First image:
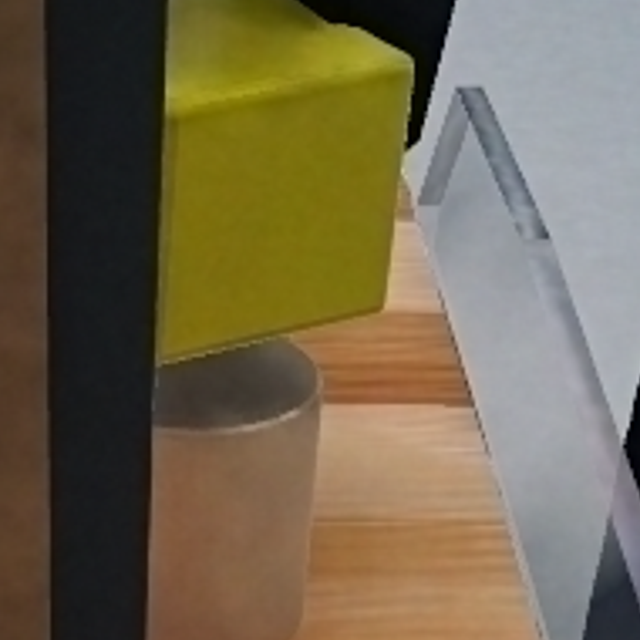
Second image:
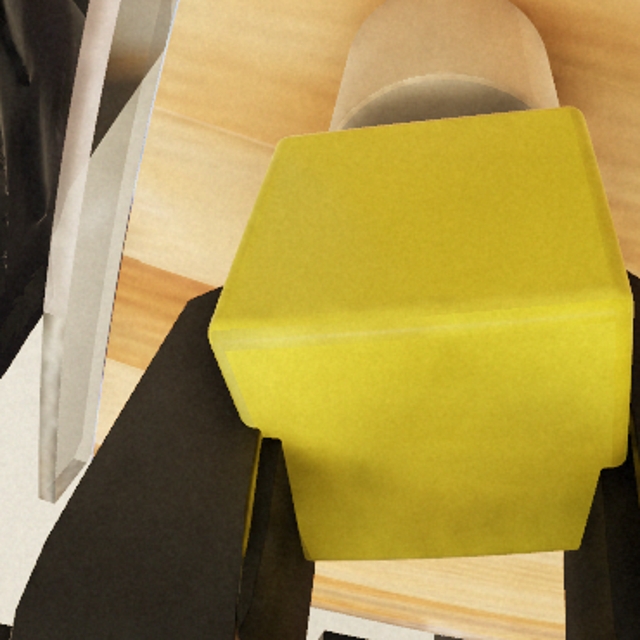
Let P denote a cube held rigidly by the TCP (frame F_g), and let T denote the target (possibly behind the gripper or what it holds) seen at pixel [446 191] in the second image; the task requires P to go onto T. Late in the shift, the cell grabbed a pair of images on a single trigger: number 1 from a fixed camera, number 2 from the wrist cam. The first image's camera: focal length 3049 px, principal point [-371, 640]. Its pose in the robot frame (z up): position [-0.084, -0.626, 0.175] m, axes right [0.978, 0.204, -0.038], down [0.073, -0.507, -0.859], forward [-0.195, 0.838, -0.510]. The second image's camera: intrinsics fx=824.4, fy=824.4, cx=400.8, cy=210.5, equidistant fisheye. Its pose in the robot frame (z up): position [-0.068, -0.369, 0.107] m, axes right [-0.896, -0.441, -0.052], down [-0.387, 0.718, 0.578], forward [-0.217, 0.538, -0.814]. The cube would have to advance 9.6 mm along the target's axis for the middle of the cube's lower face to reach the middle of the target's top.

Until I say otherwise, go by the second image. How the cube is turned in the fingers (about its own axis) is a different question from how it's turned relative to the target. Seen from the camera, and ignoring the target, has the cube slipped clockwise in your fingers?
No
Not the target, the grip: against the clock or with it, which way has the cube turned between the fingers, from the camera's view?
against
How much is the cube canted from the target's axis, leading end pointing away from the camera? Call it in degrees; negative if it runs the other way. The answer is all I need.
1.3
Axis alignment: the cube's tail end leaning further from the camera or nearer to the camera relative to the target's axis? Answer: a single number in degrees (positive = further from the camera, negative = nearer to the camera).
-1.3
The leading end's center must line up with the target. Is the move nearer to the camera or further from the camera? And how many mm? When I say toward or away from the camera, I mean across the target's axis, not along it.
0 mm
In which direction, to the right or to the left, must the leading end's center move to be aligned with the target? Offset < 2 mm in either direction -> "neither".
neither
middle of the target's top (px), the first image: [187, 370]
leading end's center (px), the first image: [192, 289]
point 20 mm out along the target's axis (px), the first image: [198, 197]
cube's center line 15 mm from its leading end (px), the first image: [203, 157]
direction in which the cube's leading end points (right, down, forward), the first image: [0.03, 0.85, 0.53]
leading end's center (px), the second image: [446, 243]
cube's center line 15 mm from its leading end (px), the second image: [443, 343]
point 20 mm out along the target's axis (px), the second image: [445, 311]
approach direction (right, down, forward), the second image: [0.05, -0.58, 0.81]
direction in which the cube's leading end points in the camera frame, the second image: [0.06, -0.56, 0.83]
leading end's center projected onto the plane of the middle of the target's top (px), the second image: [446, 191]
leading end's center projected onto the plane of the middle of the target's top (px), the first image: [187, 370]
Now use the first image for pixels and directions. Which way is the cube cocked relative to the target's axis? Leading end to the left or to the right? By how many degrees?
left, 0.9 degrees
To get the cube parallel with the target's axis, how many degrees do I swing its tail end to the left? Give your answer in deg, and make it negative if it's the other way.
0.9
